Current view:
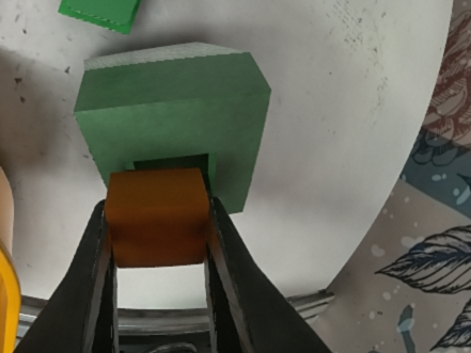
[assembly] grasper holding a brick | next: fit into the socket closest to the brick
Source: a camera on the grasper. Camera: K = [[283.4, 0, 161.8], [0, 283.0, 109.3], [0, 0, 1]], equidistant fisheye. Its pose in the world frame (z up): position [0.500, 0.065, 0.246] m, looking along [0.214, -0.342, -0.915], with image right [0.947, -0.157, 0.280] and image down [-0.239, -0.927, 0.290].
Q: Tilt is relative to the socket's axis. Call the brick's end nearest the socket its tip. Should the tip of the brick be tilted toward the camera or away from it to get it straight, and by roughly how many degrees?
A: Toward the camera, 19°
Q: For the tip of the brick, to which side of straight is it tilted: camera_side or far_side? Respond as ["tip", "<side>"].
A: ["tip", "far_side"]
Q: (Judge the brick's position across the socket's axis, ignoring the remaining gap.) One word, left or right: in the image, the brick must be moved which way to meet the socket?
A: right
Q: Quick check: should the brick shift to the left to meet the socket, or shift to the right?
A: It should shift to the right.
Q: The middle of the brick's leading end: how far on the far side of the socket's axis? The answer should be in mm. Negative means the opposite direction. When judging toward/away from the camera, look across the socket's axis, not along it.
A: 1
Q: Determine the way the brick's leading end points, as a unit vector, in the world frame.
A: [0.25, 0.05, -0.97]
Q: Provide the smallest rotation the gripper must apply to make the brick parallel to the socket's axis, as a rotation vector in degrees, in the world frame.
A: [18, -2, 4]
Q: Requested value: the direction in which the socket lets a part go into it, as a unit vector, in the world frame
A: [0.26, 0.37, -0.89]
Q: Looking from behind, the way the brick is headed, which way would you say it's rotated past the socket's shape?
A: Clockwise.
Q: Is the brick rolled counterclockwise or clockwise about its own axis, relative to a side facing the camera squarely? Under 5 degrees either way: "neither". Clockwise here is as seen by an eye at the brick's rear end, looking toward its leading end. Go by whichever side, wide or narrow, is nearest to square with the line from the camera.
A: neither
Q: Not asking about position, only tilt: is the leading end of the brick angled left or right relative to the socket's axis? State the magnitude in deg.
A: 0 degrees
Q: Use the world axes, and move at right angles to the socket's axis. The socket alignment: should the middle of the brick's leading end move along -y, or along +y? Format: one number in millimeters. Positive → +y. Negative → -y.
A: 0
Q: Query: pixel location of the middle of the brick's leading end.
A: (156, 195)
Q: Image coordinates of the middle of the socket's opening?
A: (173, 183)
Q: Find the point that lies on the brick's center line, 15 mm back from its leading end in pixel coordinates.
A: (157, 221)
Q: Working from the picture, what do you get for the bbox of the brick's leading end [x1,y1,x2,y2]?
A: [119, 165, 190, 219]
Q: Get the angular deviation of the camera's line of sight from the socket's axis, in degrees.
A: 57
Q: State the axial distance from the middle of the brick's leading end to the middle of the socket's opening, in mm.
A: 4
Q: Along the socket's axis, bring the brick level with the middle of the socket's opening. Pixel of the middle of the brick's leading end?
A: (155, 185)
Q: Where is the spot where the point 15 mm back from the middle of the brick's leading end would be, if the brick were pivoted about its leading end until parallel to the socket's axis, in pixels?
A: (158, 228)
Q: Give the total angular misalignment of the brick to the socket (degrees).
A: 19
